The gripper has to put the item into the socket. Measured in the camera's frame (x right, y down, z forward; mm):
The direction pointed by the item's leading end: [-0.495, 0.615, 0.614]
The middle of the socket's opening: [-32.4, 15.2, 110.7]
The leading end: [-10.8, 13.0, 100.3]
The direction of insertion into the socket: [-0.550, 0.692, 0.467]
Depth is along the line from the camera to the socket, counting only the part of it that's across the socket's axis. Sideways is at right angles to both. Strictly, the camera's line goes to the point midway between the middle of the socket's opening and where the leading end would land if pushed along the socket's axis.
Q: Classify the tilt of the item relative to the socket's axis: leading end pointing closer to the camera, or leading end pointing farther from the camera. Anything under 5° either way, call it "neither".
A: Farther

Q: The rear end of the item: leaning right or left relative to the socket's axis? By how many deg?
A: 0.7° left

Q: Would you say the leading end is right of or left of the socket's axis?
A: Right

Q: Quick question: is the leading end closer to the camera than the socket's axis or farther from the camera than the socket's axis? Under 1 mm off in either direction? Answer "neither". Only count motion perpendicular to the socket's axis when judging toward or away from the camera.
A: Closer
